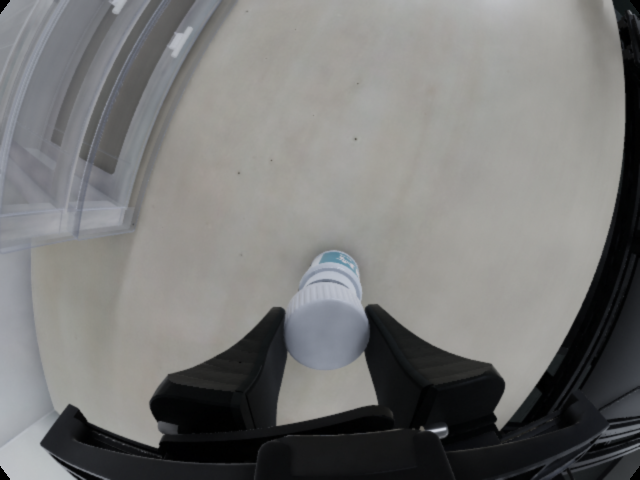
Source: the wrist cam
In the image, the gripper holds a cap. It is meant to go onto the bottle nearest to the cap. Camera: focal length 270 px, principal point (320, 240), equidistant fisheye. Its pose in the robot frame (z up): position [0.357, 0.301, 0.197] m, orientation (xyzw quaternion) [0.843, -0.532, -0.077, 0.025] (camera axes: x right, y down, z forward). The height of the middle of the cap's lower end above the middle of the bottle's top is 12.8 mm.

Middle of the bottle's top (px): (326, 308)
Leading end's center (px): (324, 317)
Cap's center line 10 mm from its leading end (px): (325, 328)
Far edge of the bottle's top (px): (321, 334)
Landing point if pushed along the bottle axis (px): (326, 307)
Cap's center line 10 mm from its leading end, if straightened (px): (322, 326)

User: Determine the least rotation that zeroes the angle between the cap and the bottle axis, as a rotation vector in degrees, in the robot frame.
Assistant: [-9, 0, 0]

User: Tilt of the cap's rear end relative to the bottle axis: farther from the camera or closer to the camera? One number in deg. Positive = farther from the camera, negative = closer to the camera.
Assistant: 2.6

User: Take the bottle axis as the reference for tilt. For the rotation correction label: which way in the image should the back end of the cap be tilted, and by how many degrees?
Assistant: Left, 9.1°

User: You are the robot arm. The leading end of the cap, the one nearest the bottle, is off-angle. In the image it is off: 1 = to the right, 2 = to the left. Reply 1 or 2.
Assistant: 2

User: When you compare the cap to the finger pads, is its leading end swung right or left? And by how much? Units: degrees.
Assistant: 1.6 degrees left

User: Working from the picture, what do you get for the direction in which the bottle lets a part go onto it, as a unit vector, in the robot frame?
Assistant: [0.00, 0.00, -1.00]

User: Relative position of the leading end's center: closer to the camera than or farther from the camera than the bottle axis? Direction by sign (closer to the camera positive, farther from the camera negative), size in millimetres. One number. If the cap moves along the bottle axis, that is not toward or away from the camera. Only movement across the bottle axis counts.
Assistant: 0.4
